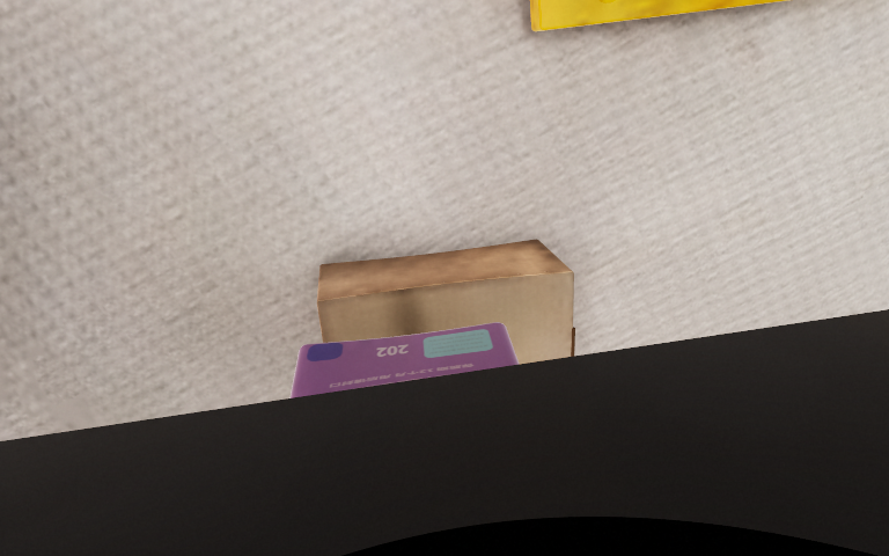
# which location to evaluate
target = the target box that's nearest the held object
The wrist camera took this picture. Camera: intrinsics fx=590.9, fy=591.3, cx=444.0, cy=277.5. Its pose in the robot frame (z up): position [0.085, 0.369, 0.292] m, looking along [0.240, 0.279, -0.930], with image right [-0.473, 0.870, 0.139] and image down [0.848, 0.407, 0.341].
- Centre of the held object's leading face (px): (414, 401)
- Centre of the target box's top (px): (455, 375)
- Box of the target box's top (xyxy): [315, 269, 577, 473]
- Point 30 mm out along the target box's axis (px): (467, 411)
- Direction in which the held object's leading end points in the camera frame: [-0.08, -0.42, 0.91]
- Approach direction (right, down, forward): [-0.14, -0.34, 0.93]
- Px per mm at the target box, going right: 2.2
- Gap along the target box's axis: 56.8 mm
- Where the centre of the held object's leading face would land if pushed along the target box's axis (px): (402, 332)
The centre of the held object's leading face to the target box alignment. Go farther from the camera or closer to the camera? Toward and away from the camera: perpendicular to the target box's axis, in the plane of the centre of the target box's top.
Farther
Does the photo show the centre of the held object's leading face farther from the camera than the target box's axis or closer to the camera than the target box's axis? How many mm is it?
Closer, 27.8 mm
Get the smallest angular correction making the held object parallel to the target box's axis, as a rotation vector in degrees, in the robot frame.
[-1, -6, 0]
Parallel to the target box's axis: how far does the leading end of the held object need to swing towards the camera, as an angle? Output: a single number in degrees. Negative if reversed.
-3.6
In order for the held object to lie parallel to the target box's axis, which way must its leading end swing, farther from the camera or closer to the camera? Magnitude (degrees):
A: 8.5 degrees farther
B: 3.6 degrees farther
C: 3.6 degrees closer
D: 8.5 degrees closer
B
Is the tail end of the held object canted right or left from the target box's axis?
Left
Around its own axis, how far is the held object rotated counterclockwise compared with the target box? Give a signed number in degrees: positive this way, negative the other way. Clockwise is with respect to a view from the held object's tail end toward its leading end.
3.8
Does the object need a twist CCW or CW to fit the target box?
It needs a 3.8° twist CW.
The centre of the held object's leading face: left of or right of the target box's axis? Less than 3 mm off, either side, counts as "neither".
Left
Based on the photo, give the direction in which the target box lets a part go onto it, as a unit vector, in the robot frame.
[0.00, 0.00, -1.00]
